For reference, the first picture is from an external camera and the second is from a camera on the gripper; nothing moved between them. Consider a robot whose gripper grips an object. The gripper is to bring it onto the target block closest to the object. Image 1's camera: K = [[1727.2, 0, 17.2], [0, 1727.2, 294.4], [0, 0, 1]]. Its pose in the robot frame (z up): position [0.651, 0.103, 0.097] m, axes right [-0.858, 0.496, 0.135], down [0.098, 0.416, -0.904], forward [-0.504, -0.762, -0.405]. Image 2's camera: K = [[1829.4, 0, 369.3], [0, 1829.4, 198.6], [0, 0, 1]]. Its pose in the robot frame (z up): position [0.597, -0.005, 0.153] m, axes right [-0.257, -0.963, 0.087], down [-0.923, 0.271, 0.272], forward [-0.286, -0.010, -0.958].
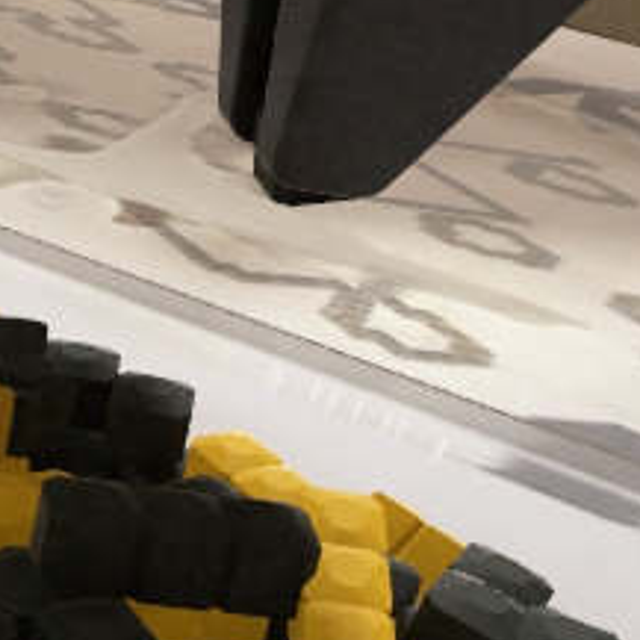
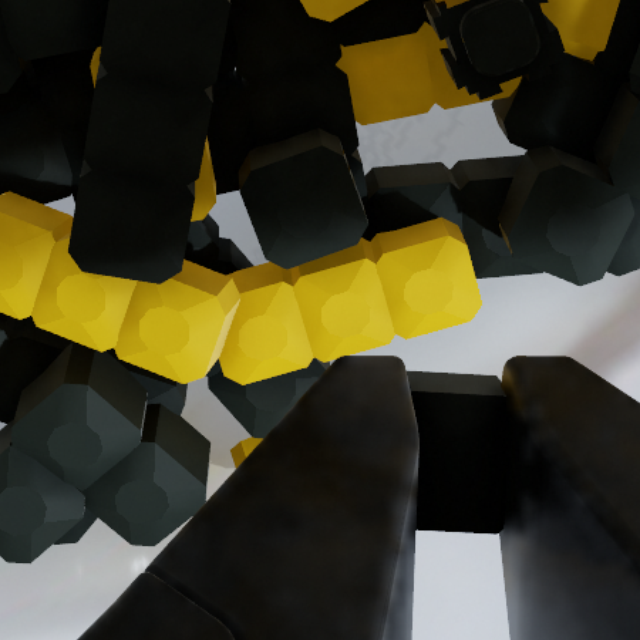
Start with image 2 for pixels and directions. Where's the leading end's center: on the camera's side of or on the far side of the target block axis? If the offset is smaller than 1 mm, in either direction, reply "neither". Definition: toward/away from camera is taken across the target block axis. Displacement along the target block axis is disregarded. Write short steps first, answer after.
Image 2: leading end at [445, 438], target block at [347, 314]
Image 1: leading end at [308, 183], target block at [280, 478]
Let g be the gap along the axis, d the offset away from image 2's camera, and s the offset to the right in image 2
s ≈ 4.4 mm
In image 2 it looks 9.0 mm out along the axis: 0.34 g + 0.94 d - 0.04 s = 9.0
In image 1 it looks 26.4 mm out along the axis: 0.88 g + 0.33 d + 0.34 s = 26.4
Solving: g = 28.5 mm, d = -0.5 mm
Answer: neither

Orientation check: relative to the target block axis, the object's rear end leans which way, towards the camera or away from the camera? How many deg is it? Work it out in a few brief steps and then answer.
If it were straight, the object would be seen about 24° from end-on
It's seen about 14° from end-on
Its rear end leans 24 - 14 = 10° towards the camera, so its leading end points away from the camera
Answer: towards, 10 deg

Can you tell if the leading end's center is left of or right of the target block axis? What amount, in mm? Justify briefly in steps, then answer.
Leading end at [445, 438], target block at [347, 314]
Gap along the axis ≈ 28.4 mm
Pushed straight on, it lands at [399, 294]
Its miss has a component of 56.2 px right
Scale that way ≈ 12.76 px/mm
Offset = 56.2 / 12.76 = 4.4 mm
Answer: right, 4.4 mm
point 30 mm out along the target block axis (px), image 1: [347, 184]
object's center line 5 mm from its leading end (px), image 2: [452, 457]
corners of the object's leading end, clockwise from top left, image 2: [383, 369], [516, 376], [507, 507], [374, 500]
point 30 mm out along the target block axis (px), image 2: [382, 474]
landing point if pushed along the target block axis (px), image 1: [248, 456]

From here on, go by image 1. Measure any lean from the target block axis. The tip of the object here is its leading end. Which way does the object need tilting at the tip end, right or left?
Left
